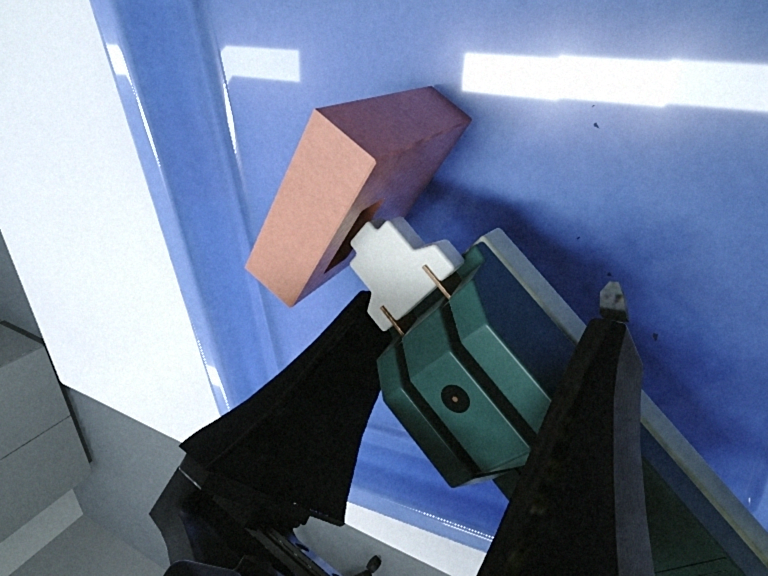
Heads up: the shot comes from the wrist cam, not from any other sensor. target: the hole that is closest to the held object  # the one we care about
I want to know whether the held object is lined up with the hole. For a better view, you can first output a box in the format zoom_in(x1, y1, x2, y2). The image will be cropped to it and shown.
zoom_in(260, 60, 630, 430)
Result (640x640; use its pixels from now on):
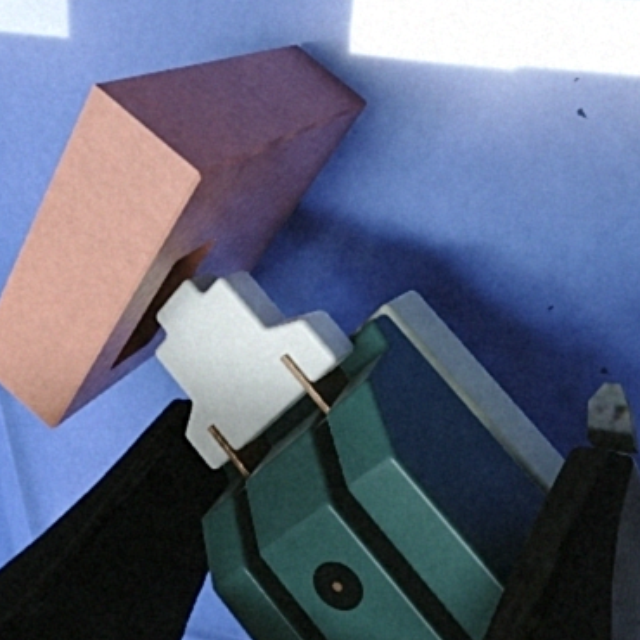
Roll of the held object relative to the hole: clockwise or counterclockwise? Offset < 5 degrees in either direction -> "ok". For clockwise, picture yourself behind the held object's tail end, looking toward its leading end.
ok
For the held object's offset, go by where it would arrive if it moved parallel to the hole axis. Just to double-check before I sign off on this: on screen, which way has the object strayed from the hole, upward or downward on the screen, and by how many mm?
Upward, 3.9 mm
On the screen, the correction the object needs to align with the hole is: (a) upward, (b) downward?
(b) downward
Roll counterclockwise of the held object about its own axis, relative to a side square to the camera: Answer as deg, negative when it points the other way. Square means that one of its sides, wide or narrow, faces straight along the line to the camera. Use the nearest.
34
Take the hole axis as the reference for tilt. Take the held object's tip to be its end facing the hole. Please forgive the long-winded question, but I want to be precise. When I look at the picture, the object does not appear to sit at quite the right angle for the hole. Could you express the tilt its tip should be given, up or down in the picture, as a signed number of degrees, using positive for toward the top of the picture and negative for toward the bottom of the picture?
-9°
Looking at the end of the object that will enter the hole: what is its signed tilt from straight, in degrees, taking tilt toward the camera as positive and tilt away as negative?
-3°
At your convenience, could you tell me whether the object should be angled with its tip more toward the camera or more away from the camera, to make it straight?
Toward
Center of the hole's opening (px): [161, 305]
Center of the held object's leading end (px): [182, 293]
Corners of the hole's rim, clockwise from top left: [175, 261], [217, 236], [150, 342], [108, 372]
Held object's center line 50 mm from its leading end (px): [378, 530]
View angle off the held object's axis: 75 degrees
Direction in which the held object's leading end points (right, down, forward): [-0.63, -0.77, 0.14]
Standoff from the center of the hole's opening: 1.3 mm
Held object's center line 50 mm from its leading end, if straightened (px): [414, 492]
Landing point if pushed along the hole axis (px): [176, 288]
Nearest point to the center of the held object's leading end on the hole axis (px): [167, 310]
